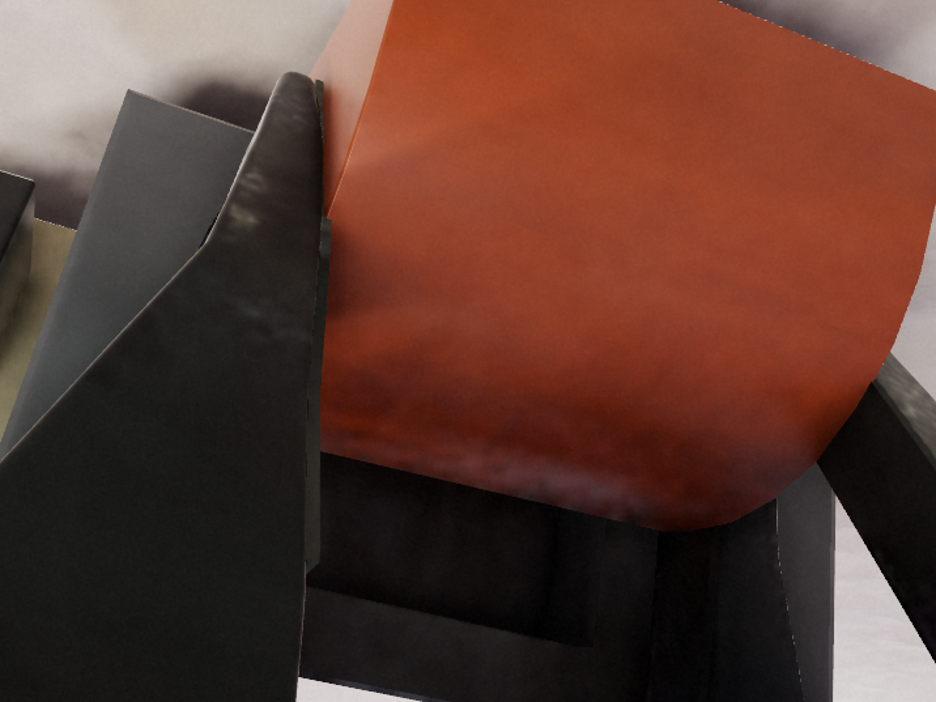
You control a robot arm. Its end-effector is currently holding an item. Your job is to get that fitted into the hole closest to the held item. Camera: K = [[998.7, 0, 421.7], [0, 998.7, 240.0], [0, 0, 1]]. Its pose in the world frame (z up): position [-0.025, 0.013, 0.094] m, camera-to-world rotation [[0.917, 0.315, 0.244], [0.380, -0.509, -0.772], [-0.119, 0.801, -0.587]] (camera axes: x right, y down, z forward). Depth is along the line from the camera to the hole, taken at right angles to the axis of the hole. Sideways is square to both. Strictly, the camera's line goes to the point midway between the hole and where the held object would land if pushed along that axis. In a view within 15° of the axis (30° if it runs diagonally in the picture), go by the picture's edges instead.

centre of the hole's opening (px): (407, 418)
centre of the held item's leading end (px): (484, 311)
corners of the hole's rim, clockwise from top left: (226, 192), (627, 321), (592, 650), (122, 544)
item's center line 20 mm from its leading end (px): (568, 263)
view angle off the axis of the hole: 22 degrees
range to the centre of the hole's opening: 12.1 cm
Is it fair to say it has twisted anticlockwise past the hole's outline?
Yes
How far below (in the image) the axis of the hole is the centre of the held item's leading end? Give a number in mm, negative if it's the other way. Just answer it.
-6.2
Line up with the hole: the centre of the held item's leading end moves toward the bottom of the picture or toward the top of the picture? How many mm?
6.2 mm down
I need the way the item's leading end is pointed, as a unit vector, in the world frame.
[-0.02, -0.97, -0.24]
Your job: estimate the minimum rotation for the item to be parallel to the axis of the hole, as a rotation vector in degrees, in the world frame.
[-1, 0, 1]
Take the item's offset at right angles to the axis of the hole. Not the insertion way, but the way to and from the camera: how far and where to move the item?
11.0 mm closer to the camera
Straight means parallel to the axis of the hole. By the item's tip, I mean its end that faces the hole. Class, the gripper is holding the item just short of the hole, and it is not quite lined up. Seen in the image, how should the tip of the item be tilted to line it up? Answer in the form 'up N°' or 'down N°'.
down 2°
